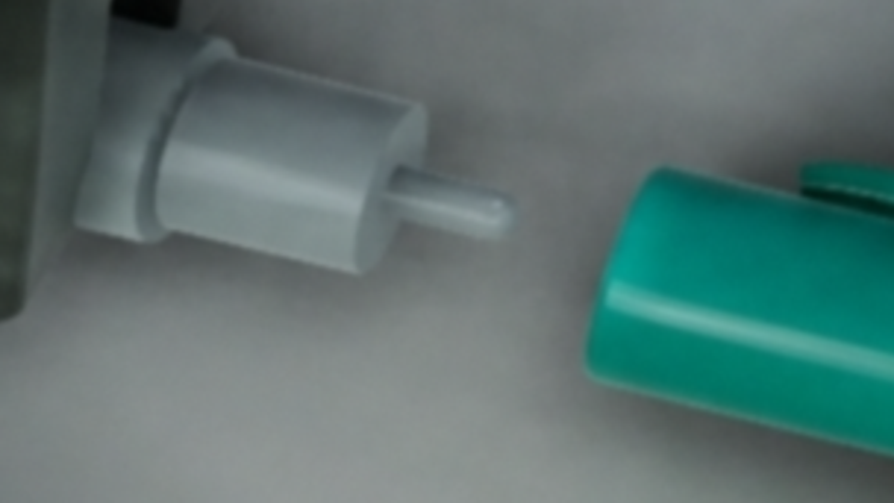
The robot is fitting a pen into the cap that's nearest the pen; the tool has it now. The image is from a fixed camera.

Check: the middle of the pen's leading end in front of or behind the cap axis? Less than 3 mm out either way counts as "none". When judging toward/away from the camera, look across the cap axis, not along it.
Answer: none
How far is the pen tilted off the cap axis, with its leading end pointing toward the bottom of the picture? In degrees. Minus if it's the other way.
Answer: 0.0
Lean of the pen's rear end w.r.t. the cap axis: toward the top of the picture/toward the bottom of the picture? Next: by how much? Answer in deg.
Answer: 0.0 degrees
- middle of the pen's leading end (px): (519, 220)
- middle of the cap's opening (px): (623, 269)
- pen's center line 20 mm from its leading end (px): (124, 122)
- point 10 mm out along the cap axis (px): (435, 222)
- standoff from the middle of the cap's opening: 6 mm
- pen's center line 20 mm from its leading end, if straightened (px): (124, 122)
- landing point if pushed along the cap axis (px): (627, 247)
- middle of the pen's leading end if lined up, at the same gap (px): (516, 242)
